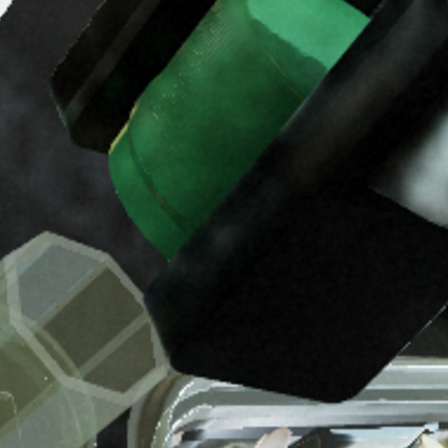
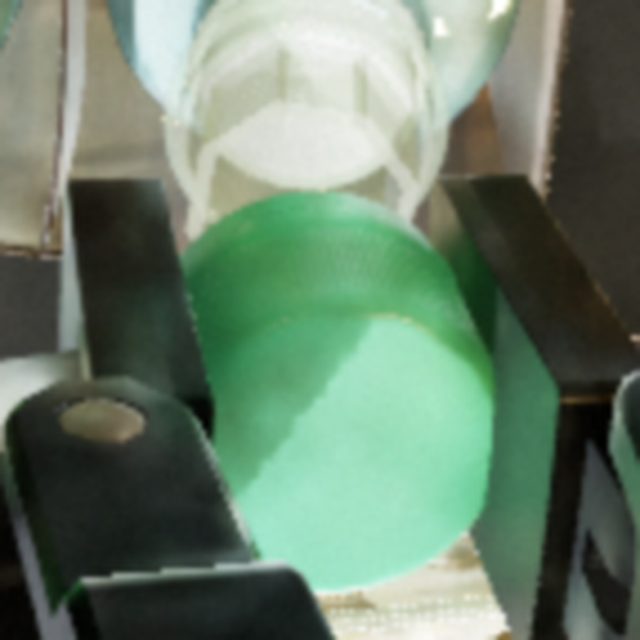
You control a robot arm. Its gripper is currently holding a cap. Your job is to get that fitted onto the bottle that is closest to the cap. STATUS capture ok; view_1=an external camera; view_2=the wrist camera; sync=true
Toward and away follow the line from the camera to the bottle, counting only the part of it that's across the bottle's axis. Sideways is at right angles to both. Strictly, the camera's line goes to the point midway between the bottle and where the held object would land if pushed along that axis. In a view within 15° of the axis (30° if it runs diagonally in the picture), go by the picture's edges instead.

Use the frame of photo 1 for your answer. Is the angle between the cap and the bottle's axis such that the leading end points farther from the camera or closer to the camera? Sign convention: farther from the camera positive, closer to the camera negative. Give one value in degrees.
-5.2

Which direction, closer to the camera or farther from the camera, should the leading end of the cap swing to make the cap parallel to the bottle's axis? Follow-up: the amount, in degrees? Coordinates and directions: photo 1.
Farther, 5.2°

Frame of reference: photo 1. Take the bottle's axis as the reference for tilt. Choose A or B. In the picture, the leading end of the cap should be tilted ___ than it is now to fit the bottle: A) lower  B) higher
B

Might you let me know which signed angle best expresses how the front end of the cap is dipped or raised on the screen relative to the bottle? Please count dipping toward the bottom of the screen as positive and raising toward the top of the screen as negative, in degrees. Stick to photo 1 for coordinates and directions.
+7.6°

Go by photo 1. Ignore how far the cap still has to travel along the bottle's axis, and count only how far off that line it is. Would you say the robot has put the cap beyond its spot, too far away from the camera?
Yes

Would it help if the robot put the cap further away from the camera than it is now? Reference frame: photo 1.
No
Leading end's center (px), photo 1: (219, 219)
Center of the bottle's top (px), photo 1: (86, 316)
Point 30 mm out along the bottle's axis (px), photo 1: (289, 133)
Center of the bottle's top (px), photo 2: (302, 208)
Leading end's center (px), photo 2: (303, 333)
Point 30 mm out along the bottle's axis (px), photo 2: (292, 374)
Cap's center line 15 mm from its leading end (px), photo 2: (331, 424)
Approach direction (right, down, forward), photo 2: [0.17, -0.27, 0.95]
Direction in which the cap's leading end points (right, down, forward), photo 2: [0.01, -0.26, 0.97]
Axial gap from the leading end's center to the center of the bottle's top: 17 mm
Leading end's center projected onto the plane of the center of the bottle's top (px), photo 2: (308, 243)
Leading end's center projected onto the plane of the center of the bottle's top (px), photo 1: (110, 316)

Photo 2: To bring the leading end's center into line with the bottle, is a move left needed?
Yes

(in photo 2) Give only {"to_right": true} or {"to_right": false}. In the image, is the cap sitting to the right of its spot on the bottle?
{"to_right": true}
